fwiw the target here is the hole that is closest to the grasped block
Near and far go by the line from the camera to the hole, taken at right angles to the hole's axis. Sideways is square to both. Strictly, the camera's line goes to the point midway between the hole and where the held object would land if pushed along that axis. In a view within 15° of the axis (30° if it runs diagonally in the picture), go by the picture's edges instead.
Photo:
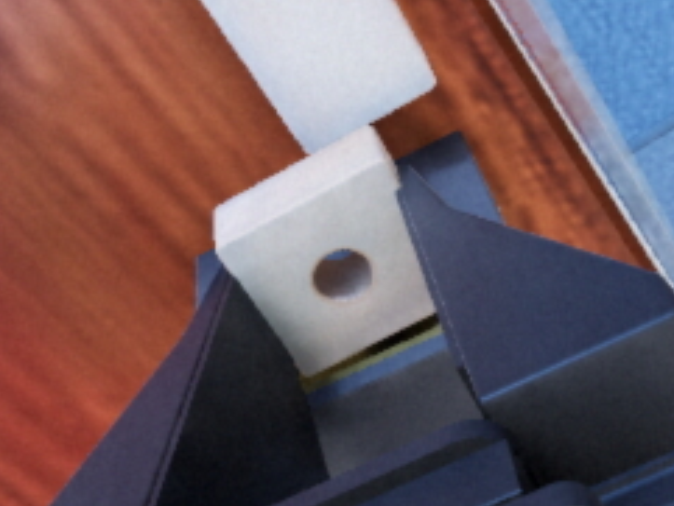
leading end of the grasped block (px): x=378, y=316
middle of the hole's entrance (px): x=343, y=335
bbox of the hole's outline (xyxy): [259, 268, 436, 405]
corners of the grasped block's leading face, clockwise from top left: x=298, y=333, x=446, y=255, x=465, y=298, x=305, y=381
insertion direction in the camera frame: [0.43, 0.72, 0.54]
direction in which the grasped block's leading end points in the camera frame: [0.47, 0.75, 0.47]
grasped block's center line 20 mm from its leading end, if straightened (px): x=327, y=234
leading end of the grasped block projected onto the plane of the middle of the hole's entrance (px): x=381, y=322
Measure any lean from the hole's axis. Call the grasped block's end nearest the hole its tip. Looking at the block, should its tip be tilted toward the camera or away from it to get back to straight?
away
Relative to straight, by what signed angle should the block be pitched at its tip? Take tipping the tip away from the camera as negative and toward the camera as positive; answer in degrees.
-5°
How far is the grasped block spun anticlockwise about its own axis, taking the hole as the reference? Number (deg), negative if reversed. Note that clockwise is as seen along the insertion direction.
+3
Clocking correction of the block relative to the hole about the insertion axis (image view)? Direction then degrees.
CW 3 deg
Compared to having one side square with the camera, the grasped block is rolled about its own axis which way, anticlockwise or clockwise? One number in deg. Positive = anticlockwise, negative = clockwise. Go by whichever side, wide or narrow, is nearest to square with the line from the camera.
-9
